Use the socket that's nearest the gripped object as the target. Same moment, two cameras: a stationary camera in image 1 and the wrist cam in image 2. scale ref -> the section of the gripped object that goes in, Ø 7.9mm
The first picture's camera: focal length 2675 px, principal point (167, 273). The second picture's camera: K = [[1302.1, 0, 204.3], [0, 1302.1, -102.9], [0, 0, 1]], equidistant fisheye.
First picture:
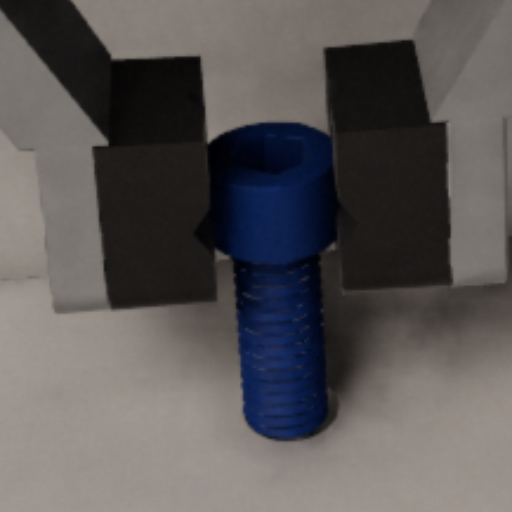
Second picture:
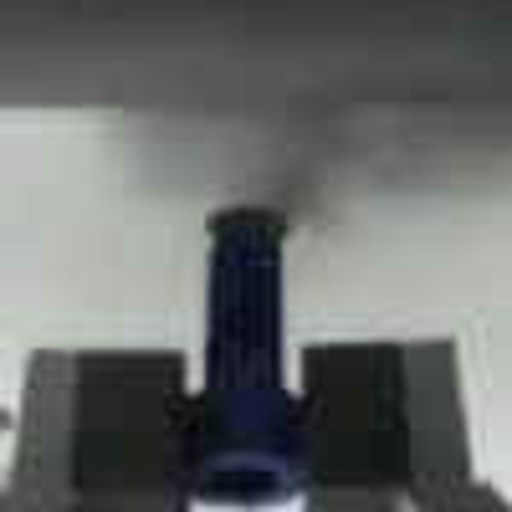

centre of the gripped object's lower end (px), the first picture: (286, 413)
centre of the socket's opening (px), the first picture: (290, 407)
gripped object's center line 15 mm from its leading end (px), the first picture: (277, 276)
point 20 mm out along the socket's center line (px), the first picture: (276, 244)
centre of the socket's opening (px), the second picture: (248, 227)
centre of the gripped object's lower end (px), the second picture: (244, 251)
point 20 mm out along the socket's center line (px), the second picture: (245, 403)
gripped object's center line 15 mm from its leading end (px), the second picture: (244, 369)
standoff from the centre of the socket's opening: 2 mm
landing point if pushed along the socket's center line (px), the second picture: (244, 239)
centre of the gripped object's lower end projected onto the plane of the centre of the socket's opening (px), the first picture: (287, 425)
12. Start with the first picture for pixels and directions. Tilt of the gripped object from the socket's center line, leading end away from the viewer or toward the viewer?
toward
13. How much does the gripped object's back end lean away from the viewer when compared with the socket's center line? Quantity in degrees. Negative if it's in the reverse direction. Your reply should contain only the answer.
9
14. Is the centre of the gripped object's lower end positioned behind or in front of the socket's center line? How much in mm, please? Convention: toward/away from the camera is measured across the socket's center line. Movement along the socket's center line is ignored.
2 mm in front
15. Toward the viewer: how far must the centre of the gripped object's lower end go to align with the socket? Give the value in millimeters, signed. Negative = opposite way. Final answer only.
-2
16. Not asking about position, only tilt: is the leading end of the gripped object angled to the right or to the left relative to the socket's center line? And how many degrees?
1 degree left
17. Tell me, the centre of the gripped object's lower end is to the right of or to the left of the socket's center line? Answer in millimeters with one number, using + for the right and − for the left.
-1
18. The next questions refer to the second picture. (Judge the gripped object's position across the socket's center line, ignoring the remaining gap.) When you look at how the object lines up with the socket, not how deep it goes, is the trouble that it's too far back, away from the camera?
Yes
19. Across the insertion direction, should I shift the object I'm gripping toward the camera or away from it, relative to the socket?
I should shift it toward the camera.
